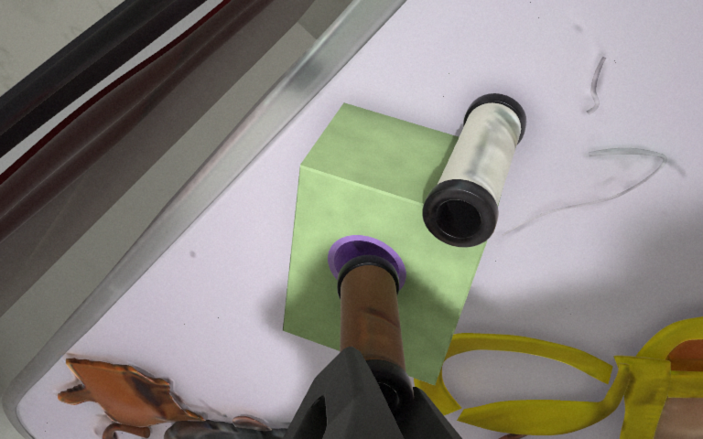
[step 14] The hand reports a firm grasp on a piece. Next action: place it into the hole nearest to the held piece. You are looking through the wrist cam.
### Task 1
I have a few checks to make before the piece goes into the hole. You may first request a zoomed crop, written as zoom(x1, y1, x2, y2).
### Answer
zoom(210, 179, 470, 439)
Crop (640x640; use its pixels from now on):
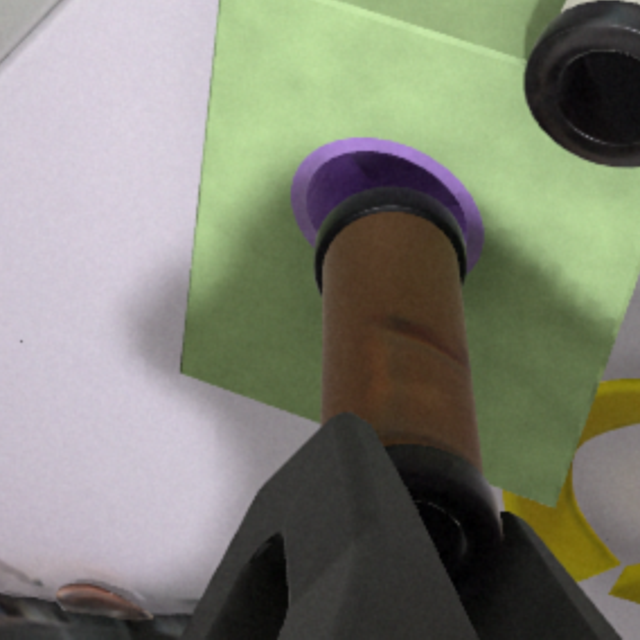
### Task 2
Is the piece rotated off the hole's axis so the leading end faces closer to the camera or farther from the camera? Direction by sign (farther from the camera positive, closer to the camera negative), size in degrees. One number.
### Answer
19
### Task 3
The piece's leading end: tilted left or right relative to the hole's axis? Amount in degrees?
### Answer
14° left
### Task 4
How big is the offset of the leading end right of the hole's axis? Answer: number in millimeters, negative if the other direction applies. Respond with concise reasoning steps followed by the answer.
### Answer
Leading end at (389, 250), hole at (385, 217)
Gap along the axis ≈ 5.3 mm
Pushed straight in, it lands at (402, 222)
Its miss has a component of 16.8 px right
Scale that way ≈ 7.98 px/mm
Offset = 16.8 / 7.98 = 2.1 mm
Final answer: 2.1
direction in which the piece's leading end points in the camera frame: [-0.01, -0.42, 0.91]
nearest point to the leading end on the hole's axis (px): (372, 245)
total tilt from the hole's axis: 24°
